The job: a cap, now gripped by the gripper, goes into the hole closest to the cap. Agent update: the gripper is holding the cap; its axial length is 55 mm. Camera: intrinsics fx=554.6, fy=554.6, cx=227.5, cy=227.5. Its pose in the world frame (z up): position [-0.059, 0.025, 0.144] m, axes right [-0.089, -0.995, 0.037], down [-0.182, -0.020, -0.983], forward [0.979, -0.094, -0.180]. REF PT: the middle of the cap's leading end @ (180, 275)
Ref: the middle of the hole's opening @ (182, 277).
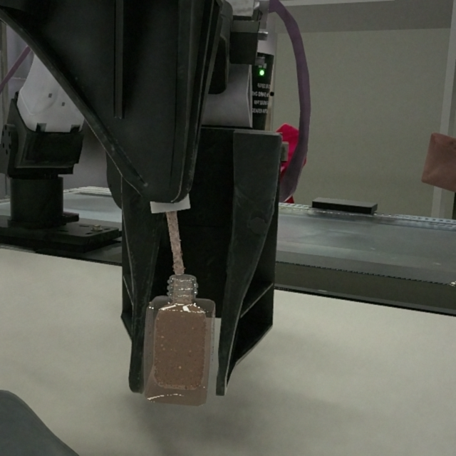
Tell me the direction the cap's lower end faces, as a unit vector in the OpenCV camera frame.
[0.13, 0.99, 0.07]
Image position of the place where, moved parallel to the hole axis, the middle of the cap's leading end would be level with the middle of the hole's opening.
(180, 281)
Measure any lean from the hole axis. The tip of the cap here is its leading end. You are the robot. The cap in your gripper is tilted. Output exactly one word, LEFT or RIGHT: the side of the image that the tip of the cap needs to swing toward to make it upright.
LEFT
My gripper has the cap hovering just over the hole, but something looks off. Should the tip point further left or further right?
Further left.
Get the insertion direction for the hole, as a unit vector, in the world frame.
[0.00, 0.00, -1.00]
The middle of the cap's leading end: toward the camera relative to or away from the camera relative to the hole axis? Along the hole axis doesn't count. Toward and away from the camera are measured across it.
toward
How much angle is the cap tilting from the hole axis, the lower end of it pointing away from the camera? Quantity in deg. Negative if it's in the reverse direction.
-7.1
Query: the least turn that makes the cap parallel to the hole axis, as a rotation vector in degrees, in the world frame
[9, -7, 0]
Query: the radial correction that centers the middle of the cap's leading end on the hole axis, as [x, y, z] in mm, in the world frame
[5.2, -1.0, 0.0]
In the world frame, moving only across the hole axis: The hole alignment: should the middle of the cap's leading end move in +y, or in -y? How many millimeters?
-y, 1.0 mm
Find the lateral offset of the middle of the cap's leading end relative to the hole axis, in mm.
5.3 mm
